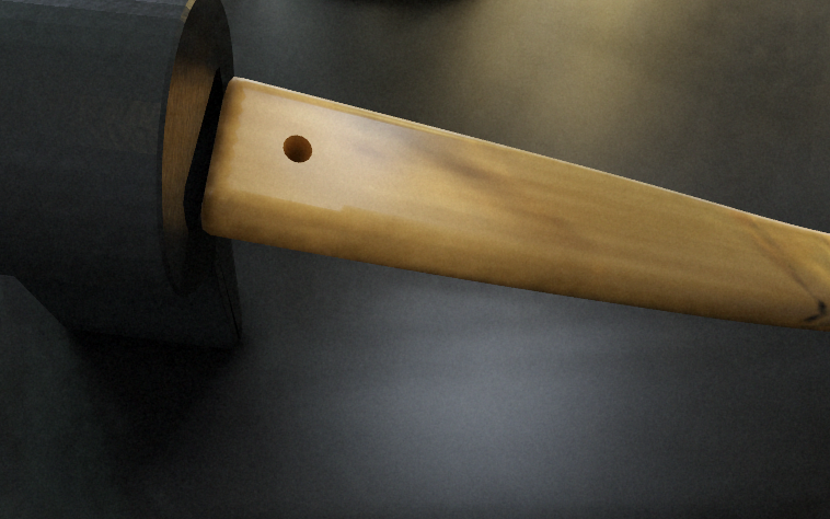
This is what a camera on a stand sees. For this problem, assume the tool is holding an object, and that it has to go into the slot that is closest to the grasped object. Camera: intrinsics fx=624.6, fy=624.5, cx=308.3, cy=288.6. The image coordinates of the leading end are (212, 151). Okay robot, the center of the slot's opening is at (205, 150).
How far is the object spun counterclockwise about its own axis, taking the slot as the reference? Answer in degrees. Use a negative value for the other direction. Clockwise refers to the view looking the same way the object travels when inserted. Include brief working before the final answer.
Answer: Across its leading end, its midline runs from (198, 221) to (224, 89)
Matched to the slot, that would run from (198, 222) to (225, 88)
So it's rolled about 1° clockwise
Answer: -1
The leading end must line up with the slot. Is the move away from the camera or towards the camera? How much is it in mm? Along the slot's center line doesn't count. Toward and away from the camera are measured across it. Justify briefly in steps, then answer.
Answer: Leading end at (212, 151), slot at (205, 150)
Gap along the axis ≈ 1.1 mm
Pushed straight in, it lands at (205, 150)
Its miss has a component of 0.1 px away from the camera
Scale that way ≈ 1.45 px/mm
Offset = 0.1 / 1.45 = 0.1 mm
Answer: Towards, 0.1 mm
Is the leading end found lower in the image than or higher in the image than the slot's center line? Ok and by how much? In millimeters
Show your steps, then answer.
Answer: Leading end at (212, 151), slot at (205, 150)
Gap along the axis ≈ 1.1 mm
Pushed straight in, it lands at (205, 150)
Its miss has a component of 0.2 px down in the image
Scale that way ≈ 6.53 px/mm
Offset = 0.2 / 6.53 = 0.0 mm
Answer: 0.0 mm
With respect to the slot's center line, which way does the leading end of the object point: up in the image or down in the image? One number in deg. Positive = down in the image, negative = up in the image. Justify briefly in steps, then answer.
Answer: Leading end at (212, 151)
50 mm back along its center line: (511, 209)
If it were straight, that would be at (534, 188)
The difference has a component of 24.5 px down in the image
At about 6.36 px/mm, that's 24.5 / 6.36 = 3.9 mm
Its tail end leans asin(3.9 / 50) = 4° that way, so its leading end points up in the image
Answer: -4
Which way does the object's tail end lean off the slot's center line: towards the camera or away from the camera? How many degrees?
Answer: Away, 9°
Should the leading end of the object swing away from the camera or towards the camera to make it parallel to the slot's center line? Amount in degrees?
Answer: Away, 9°
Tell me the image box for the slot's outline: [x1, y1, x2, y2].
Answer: [180, 59, 225, 244]
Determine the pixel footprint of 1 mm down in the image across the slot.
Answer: 6.5
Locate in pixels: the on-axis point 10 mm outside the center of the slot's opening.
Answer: (268, 157)
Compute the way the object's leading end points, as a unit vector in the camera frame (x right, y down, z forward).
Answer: [-0.98, -0.16, -0.13]
